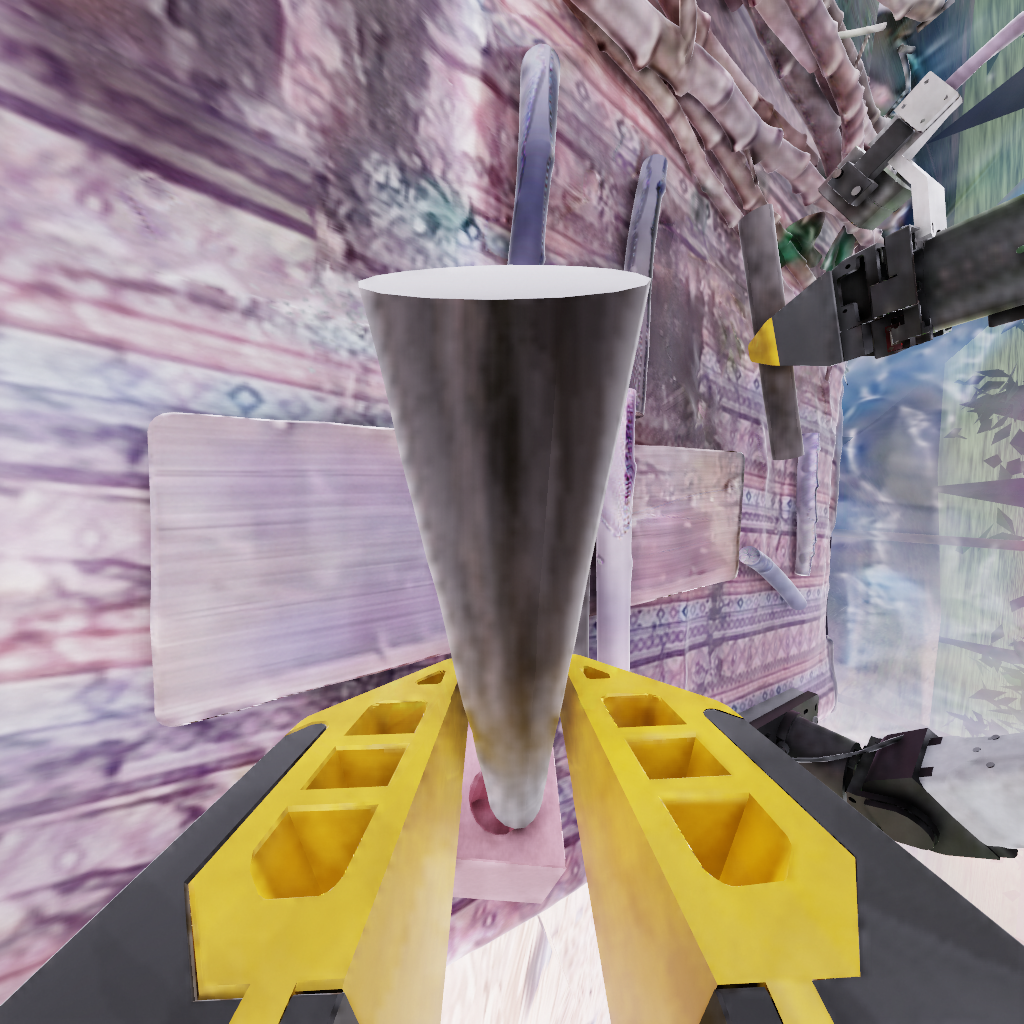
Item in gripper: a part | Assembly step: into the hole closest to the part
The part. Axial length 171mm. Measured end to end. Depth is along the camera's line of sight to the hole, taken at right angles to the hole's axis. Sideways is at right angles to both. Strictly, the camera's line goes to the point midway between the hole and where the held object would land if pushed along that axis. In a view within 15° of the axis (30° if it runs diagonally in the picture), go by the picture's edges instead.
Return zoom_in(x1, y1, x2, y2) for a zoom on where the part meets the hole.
zoom_in(380, 570, 680, 870)
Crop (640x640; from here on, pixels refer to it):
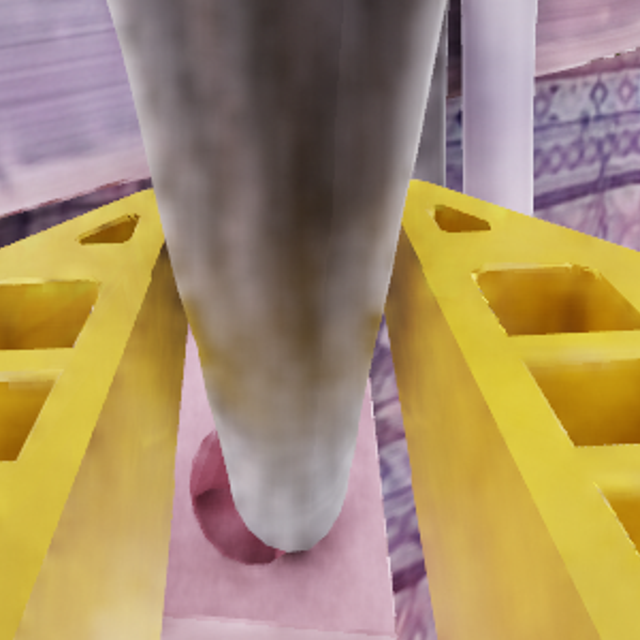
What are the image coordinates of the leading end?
(289, 473)
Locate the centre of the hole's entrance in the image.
(250, 484)
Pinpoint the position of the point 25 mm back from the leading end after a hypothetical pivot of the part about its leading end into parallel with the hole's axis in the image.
(322, 399)
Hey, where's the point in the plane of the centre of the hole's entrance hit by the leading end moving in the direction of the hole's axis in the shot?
(282, 488)
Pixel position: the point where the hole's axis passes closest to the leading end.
(257, 469)
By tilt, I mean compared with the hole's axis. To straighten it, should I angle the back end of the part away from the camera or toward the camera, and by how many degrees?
Away from the camera, 18 degrees
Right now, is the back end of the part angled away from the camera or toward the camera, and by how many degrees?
Toward the camera, 18 degrees
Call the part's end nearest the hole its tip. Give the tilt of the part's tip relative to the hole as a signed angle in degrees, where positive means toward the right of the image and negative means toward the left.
+6°
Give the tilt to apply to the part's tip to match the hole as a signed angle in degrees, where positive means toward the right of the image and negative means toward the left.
-6°
